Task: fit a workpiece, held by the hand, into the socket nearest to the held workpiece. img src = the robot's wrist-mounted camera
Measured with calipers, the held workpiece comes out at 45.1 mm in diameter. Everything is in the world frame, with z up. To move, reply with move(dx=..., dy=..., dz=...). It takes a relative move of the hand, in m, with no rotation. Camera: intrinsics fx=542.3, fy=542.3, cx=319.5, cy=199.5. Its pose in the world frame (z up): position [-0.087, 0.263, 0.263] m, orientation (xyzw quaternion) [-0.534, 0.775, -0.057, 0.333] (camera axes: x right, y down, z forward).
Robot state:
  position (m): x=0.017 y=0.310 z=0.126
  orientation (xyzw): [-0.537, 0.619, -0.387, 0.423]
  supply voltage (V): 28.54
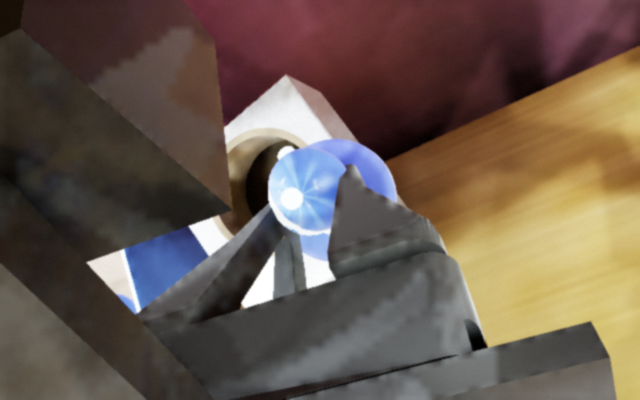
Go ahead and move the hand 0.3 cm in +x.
move(dx=0.003, dy=0.000, dz=0.000)
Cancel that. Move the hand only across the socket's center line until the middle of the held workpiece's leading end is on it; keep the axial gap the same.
move(dx=0.013, dy=0.028, dz=0.009)
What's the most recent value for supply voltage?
28.54 V
